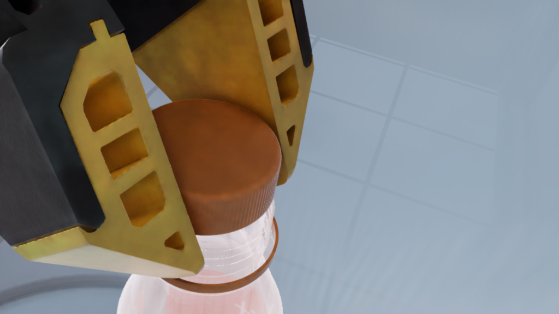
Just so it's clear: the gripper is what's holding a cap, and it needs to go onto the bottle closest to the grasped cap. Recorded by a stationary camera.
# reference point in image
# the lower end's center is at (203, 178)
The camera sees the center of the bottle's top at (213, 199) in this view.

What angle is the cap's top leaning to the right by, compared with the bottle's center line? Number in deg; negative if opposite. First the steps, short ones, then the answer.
Lower end at (203, 178)
10 mm back along its center line: (206, 152)
If it were straight, that would be at (205, 151)
The difference has a component of 0.8 px to the right
At about 3.81 px/mm, that's 0.8 / 3.81 = 0.2 mm
Its top leans asin(0.2 / 10) = 1° that way, so its lower end points to the left
Final answer: 1
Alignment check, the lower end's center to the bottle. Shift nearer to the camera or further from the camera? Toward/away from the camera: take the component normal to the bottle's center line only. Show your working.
Lower end at (203, 178), bottle at (213, 199)
Gap along the axis ≈ 3.4 mm
Pushed straight on, it lands at (202, 187)
Its miss has a component of 10.7 px further from the camera
Scale that way ≈ 2.56 px/mm
Offset = 10.7 / 2.56 = 4.2 mm
Final answer: Nearer
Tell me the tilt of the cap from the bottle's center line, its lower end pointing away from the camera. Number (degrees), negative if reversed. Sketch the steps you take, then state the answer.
If it were straight, the cap would be seen about 46° from end-on
It's seen about 45° from end-on
Its top leans 46 - 45 = 1° nearer to the camera, so its lower end points further from the camera
Final answer: 1
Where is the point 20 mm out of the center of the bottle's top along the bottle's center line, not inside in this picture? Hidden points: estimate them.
(218, 144)
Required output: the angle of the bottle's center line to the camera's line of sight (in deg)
44 degrees
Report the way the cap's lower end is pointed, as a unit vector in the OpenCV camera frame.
[-0.17, 0.73, 0.66]
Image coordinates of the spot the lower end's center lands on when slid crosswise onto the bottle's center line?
(214, 190)
